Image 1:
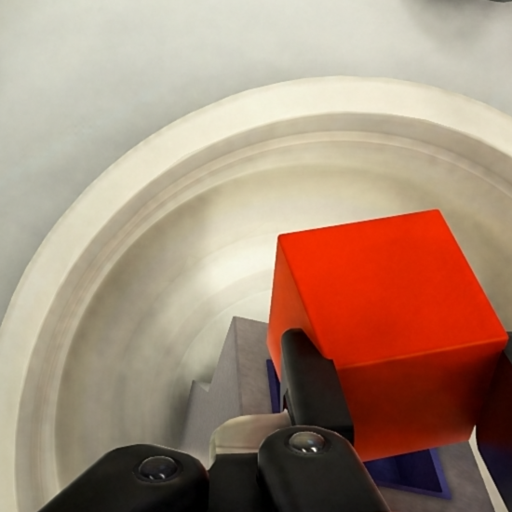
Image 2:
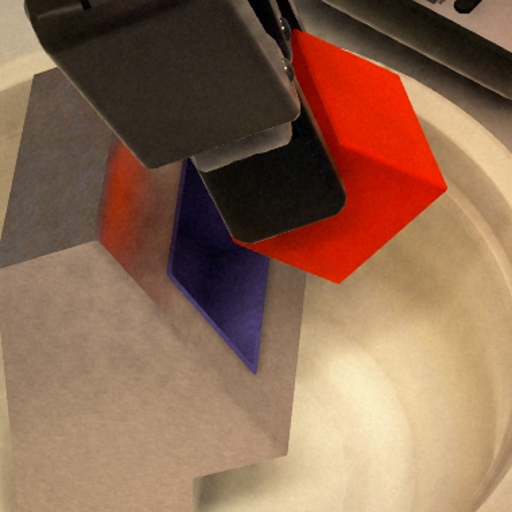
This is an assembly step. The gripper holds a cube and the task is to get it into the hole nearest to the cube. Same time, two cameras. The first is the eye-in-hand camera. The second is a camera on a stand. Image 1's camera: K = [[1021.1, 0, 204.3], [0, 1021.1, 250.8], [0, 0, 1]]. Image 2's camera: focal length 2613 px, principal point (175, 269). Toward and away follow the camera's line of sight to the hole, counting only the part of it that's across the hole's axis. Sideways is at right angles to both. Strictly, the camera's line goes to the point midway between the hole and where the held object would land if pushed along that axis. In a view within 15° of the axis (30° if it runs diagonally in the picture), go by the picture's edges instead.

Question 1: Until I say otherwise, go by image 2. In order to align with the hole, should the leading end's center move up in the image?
No
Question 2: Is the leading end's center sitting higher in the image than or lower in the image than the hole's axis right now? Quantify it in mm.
7 mm higher
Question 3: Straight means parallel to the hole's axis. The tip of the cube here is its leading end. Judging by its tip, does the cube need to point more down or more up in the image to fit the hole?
up
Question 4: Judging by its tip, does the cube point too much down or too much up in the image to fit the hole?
down
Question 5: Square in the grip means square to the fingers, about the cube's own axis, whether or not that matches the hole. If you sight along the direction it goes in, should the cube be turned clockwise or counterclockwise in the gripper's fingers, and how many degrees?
Clockwise, 13 degrees
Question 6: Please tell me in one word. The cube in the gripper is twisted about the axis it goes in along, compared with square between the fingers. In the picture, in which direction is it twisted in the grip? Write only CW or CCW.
CCW
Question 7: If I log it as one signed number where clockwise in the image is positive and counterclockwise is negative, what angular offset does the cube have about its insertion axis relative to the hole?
-15°
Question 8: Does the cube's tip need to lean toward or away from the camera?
It needs to lean toward the camera.
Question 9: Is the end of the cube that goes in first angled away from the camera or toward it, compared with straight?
away
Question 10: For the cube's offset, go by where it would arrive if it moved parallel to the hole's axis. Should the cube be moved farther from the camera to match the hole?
Yes
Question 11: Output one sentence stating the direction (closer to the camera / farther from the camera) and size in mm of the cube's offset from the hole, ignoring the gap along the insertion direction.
The cube is 2 mm closer to the camera.
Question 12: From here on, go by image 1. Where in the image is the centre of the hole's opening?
(353, 425)
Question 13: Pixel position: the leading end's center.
(364, 389)
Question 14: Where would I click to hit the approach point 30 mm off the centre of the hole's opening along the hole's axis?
(407, 297)
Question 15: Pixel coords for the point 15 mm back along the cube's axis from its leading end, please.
(374, 336)
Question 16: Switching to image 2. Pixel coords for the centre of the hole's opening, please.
(220, 258)
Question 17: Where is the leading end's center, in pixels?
(265, 205)
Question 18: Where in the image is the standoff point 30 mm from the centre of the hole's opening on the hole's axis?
(359, 218)
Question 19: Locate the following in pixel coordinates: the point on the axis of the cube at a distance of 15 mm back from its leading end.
(319, 156)
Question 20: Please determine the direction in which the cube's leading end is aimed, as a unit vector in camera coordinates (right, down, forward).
[-0.66, 0.59, 0.47]
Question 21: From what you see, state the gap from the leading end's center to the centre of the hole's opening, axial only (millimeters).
13
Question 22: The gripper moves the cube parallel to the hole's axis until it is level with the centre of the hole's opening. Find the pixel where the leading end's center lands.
(204, 223)
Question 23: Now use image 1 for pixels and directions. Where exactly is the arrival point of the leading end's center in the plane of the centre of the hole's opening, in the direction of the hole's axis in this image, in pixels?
(341, 444)
